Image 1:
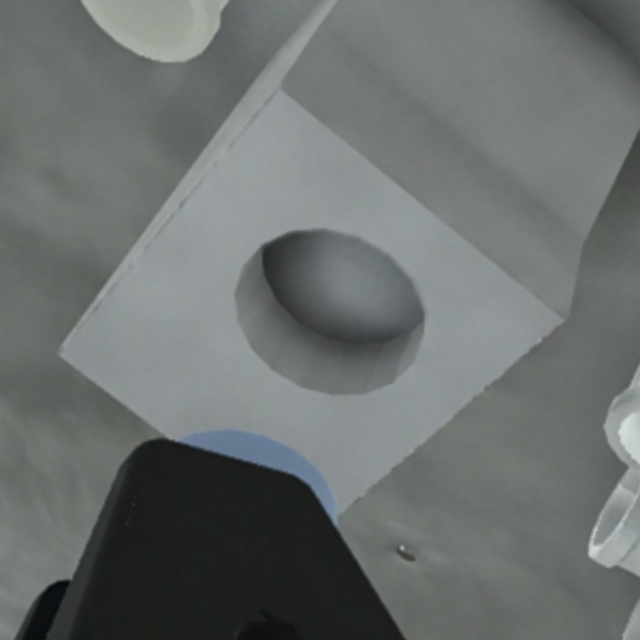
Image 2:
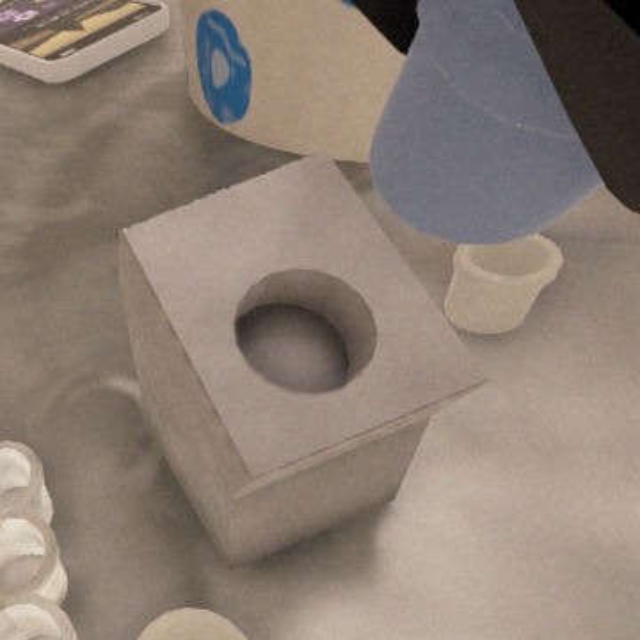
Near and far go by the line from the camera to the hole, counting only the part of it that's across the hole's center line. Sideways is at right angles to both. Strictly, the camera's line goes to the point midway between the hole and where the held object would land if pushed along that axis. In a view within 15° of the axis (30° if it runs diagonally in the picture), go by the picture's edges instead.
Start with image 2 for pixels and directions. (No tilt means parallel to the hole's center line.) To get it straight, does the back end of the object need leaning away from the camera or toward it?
Away from the camera
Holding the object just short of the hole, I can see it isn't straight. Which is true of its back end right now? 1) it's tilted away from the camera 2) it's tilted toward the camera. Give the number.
2
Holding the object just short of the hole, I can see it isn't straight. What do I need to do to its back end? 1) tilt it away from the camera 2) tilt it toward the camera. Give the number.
1
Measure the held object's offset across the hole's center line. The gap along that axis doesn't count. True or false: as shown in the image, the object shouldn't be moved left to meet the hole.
False
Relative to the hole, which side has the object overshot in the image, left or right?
Right
